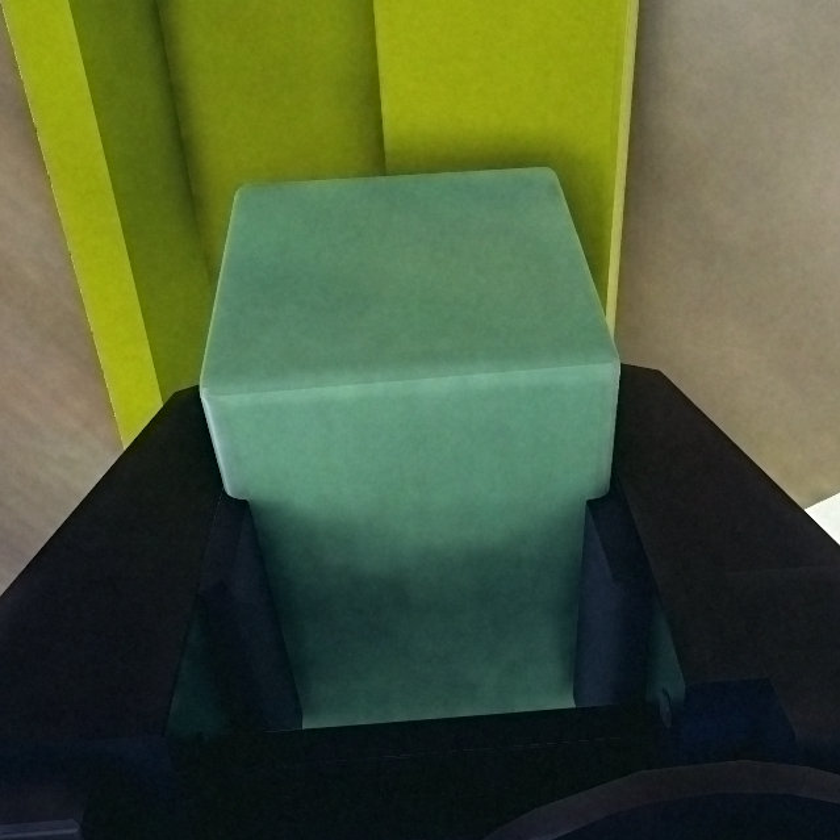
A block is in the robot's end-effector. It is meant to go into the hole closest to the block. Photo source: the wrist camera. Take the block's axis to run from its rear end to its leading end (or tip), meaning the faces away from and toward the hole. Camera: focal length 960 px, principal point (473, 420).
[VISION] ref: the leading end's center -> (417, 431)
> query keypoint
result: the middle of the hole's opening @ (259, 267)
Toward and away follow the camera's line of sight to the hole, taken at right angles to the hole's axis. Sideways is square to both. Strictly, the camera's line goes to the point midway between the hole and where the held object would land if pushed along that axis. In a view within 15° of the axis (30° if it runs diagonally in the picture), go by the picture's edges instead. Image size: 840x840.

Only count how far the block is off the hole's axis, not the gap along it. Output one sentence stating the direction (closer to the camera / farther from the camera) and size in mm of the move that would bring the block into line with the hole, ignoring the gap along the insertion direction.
Move it 1.0 mm closer to the camera.

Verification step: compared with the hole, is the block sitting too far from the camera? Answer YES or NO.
YES

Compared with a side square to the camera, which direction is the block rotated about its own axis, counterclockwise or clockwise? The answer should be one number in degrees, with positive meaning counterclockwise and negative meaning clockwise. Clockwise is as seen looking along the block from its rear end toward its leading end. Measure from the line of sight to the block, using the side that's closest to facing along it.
1

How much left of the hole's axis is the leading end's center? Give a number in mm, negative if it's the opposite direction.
-24.2

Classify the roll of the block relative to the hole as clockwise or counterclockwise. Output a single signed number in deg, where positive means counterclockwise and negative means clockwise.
0

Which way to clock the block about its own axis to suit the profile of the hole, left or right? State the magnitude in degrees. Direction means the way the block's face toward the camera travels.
0°

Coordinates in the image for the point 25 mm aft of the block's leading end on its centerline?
(427, 614)

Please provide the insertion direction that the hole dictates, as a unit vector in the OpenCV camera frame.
[0.19, -0.56, 0.81]

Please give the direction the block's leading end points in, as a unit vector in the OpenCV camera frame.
[-0.08, -0.65, 0.76]

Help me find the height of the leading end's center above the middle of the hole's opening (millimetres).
9.7 mm

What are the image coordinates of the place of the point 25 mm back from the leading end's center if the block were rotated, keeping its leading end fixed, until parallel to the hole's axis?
(350, 592)

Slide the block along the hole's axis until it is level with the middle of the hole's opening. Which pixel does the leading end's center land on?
(436, 385)

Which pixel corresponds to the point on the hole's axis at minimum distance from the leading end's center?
(225, 307)

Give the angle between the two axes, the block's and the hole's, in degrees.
17°
